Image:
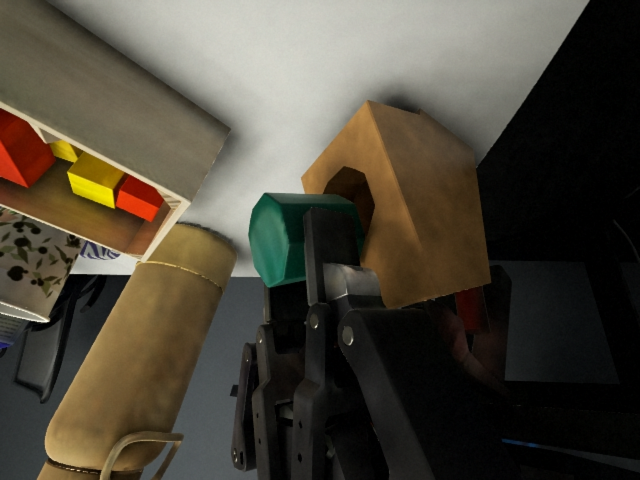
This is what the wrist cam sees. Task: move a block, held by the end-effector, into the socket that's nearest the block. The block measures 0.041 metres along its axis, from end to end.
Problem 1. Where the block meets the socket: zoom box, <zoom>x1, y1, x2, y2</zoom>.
<zoom>170, 120, 420, 370</zoom>
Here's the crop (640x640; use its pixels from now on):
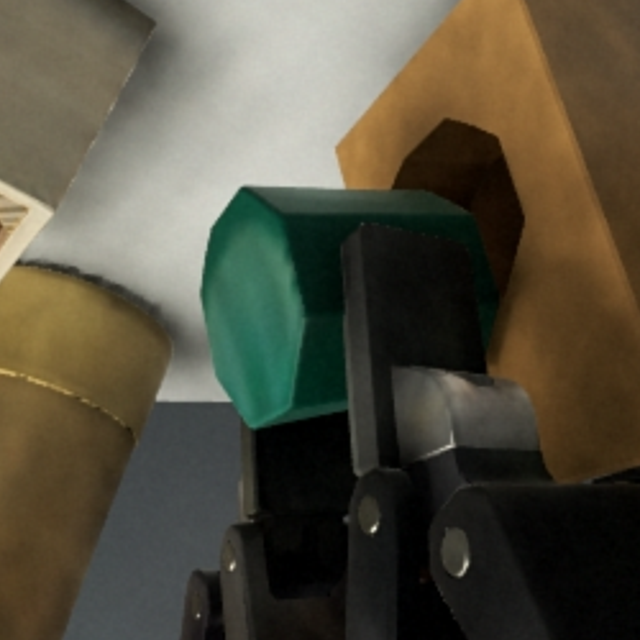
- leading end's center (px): (430,295)
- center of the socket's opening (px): (446,225)
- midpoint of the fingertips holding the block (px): (344,283)
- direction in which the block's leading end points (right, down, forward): [0.82, -0.06, 0.57]
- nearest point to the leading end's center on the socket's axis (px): (433,225)
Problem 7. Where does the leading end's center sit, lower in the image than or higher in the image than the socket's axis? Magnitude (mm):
lower, 13.9 mm
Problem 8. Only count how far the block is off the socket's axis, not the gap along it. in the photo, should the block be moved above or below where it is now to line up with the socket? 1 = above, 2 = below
1
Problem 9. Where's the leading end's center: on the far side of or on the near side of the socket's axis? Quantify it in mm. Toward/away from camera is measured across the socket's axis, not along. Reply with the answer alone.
far side, 1.1 mm
